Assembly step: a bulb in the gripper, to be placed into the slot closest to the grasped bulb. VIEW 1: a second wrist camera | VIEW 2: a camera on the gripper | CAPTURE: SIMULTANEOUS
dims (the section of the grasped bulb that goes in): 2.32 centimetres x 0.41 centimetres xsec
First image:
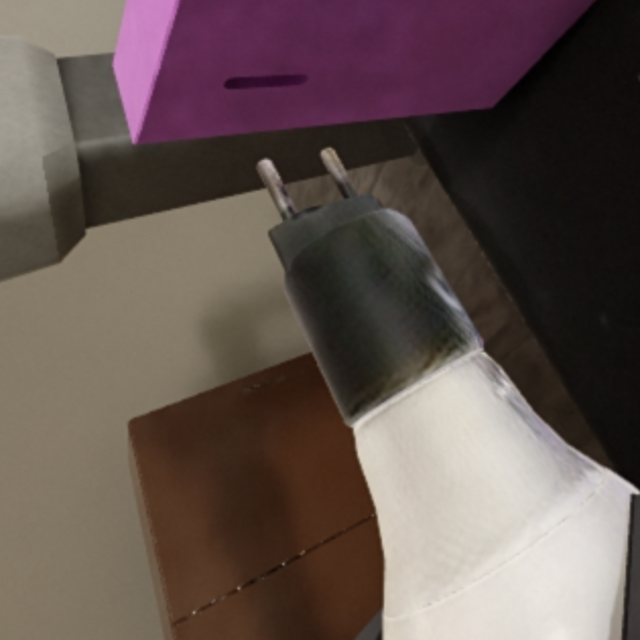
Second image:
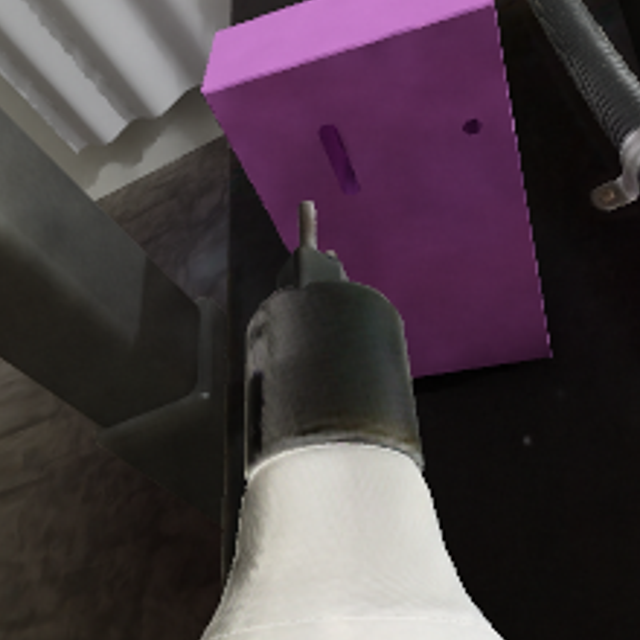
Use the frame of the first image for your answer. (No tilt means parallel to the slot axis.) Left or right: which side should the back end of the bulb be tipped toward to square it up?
Left

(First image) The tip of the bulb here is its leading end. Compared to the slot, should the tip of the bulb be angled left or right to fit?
Right.

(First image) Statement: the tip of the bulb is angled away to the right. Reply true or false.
false

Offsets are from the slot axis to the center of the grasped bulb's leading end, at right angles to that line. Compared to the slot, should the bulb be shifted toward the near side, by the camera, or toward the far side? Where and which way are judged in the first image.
Toward the near side, 7 mm.
